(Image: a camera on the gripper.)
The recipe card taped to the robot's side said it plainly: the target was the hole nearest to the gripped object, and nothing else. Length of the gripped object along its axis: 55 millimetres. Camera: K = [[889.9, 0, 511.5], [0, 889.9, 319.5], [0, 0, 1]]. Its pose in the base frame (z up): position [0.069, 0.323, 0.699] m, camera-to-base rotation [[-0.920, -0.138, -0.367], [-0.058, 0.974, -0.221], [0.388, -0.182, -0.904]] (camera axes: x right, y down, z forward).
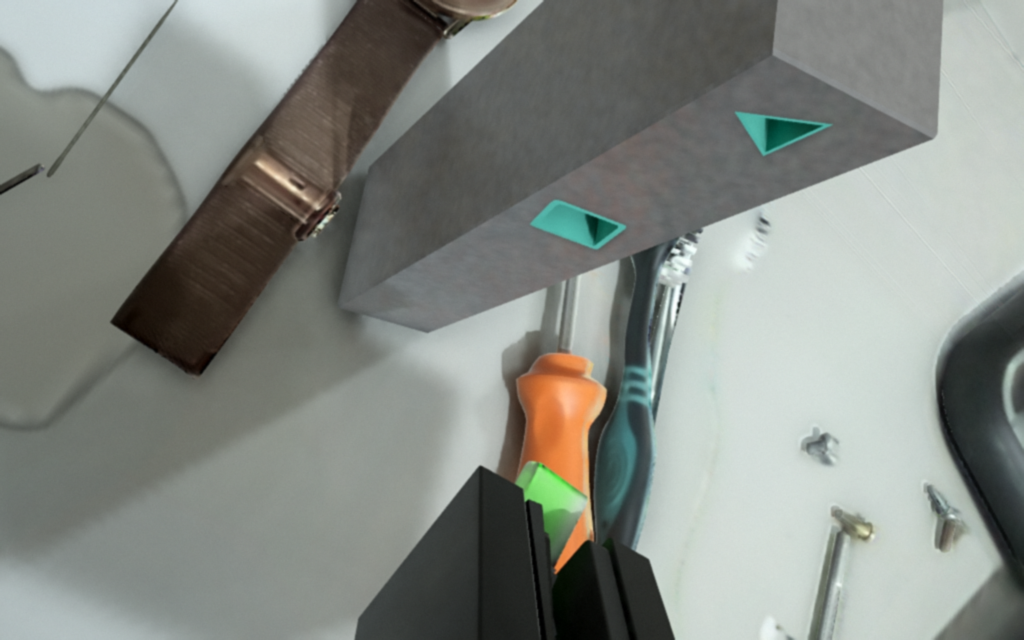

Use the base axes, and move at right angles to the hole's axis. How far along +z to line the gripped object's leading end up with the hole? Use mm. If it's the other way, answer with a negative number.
-0.6
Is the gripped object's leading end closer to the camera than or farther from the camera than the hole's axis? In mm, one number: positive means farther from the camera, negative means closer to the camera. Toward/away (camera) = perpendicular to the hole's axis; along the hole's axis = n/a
0.6
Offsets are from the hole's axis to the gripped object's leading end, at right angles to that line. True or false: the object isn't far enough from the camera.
False
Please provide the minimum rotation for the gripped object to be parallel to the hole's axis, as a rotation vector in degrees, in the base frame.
[6, -1, 18]
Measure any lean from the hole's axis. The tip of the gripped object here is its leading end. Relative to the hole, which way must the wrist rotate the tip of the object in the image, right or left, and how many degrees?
Left, 19 degrees
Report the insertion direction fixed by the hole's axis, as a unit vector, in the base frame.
[-0.12, -0.99, 0.00]
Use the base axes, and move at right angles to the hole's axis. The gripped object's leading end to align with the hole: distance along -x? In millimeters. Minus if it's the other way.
-2.8
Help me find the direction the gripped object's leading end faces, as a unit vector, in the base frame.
[-0.42, -0.90, 0.11]
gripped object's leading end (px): [559, 475]
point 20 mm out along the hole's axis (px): [556, 357]
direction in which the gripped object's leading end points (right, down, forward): [0.48, -0.84, 0.26]
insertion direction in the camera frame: [0.17, -0.95, 0.26]
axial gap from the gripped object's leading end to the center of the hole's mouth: 36.1 mm
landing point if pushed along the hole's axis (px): [596, 230]
